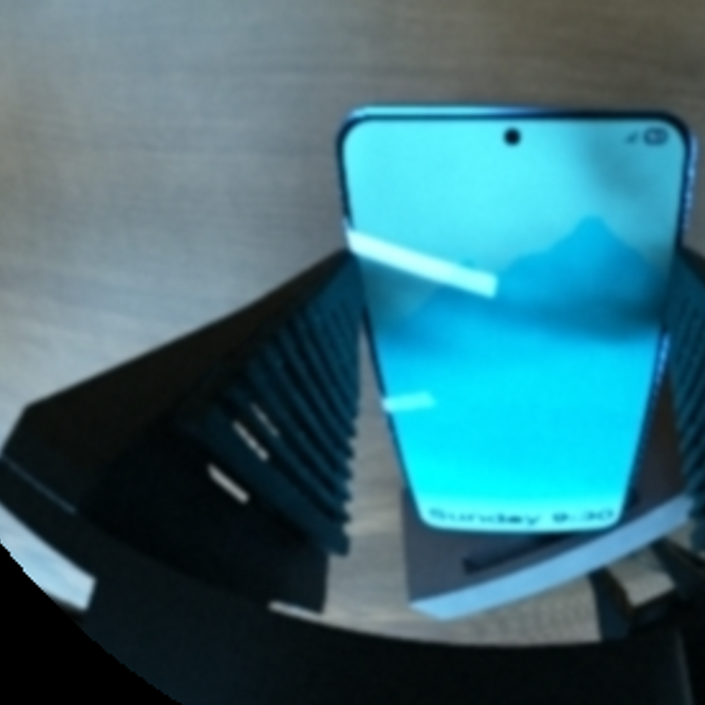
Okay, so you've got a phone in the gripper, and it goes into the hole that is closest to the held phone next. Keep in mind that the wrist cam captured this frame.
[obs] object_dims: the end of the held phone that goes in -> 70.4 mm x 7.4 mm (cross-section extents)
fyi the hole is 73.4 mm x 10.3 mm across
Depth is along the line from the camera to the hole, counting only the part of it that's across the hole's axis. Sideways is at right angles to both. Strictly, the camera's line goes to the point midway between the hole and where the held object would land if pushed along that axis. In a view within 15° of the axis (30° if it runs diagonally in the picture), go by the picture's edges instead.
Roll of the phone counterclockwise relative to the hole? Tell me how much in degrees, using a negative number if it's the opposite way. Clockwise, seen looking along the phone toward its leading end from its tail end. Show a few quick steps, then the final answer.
Across its leading end, its midline runs from (431, 519) to (608, 520)
Matched to the hole, that would run from (430, 536) to (604, 504)
So it's rolled about 14° clockwise
=> -14

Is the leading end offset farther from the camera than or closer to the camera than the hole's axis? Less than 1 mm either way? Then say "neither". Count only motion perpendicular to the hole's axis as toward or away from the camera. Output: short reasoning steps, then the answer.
Leading end at (519, 524), hole at (547, 534)
Gap along the axis ≈ 13.7 mm
Pushed straight in, it lands at (536, 536)
Its miss has a component of 7.2 px farther from the camera
Scale that way ≈ 2.16 px/mm
Offset = 7.2 / 2.16 = 3.3 mm
=> Farther

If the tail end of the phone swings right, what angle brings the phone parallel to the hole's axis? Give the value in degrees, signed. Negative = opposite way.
-21

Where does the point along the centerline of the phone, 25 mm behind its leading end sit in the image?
(519, 490)

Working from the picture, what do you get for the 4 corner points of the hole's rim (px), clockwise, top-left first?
(461, 555), (630, 482), (641, 501), (465, 576)

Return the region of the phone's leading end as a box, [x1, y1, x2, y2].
[429, 511, 610, 528]

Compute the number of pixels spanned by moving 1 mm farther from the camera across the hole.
2.2

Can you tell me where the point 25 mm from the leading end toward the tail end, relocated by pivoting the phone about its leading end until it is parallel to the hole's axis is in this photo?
(484, 497)
